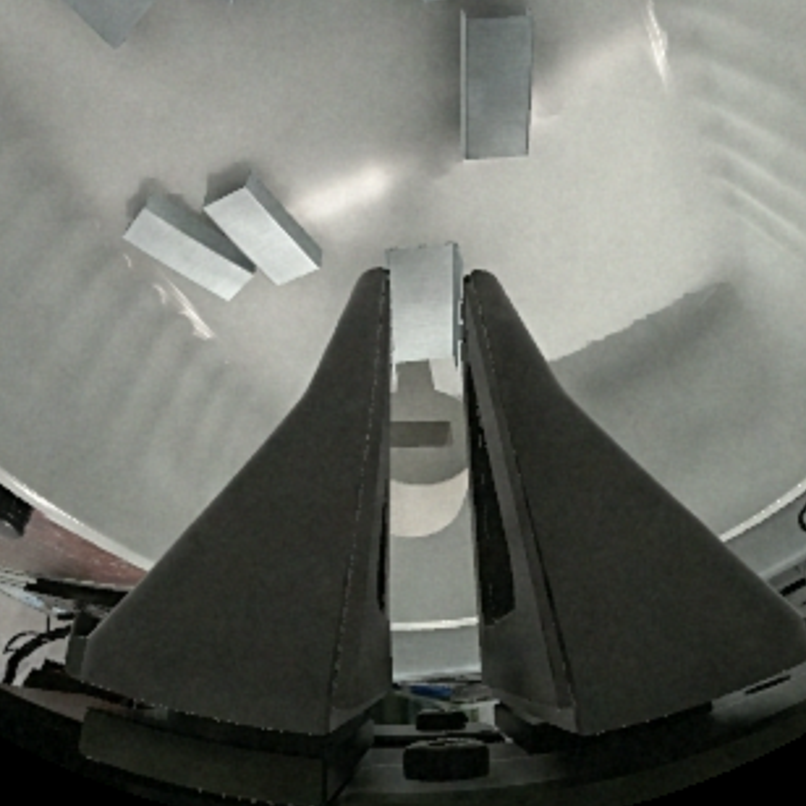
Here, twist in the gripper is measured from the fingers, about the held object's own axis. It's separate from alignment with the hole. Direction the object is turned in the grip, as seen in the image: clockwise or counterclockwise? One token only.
counterclockwise
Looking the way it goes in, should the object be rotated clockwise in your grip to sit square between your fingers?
Yes
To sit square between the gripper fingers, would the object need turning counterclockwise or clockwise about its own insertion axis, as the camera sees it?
Clockwise
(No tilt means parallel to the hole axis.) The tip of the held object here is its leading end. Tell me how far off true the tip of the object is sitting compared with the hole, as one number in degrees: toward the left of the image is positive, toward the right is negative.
-5.7°
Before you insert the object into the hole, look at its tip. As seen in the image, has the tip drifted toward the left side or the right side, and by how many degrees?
The right side, 5.7 degrees
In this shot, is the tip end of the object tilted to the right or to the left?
It's tilted to the right.
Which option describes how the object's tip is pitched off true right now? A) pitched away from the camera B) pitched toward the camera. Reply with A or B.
B
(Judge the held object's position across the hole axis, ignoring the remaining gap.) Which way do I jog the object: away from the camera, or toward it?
toward
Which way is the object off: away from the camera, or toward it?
away
